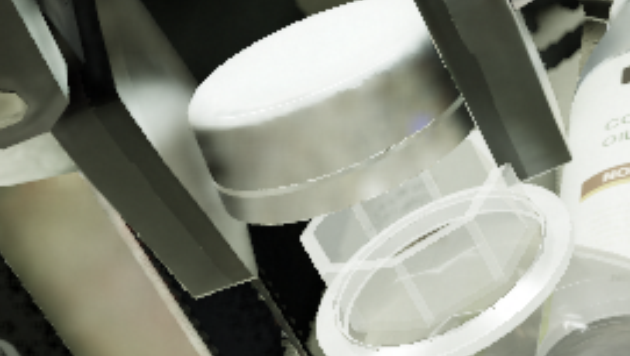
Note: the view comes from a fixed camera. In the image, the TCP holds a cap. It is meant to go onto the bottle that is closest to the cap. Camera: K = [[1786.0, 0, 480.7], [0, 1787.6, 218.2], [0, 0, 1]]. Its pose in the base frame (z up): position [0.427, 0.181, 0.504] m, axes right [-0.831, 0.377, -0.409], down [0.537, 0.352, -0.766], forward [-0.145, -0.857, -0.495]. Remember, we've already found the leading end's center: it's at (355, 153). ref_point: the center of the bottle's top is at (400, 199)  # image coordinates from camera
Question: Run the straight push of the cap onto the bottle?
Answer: Not yet. Swing the cap's tail end 5° left and 7° toward the camera, pivoting on its leading end. Shift the cap 1.7 mm right and 4.5 mm toward the camera. Then guide it straight on.
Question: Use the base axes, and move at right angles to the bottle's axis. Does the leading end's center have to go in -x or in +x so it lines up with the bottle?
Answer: -x
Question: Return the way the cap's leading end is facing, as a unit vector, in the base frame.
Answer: [0.10, 0.10, -0.99]
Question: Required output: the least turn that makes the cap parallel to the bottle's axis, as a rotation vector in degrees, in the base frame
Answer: [-6, 6, 0]
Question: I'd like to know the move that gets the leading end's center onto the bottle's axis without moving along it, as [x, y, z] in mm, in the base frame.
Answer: [-1.1, 4.7, 0.0]
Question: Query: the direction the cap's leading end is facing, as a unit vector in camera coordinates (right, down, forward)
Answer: [0.36, 0.85, 0.39]
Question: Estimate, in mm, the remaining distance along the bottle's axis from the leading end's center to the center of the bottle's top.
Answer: 4.7 mm
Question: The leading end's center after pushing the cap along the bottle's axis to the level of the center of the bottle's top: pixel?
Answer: (376, 189)
